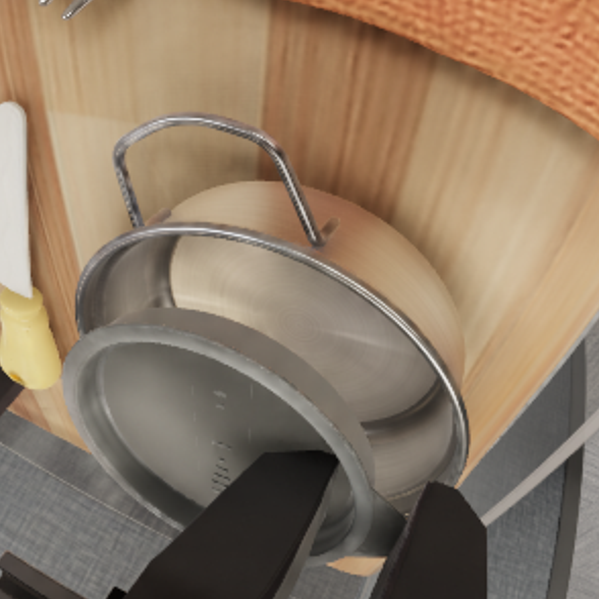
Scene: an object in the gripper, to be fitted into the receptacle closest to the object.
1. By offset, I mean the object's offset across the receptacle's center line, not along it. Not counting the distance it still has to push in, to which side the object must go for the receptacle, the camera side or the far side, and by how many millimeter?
To the far side, 12 mm.

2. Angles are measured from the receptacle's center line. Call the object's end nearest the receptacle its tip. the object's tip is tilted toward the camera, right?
no

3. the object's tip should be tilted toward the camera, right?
yes

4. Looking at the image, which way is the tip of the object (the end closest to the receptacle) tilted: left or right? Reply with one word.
right
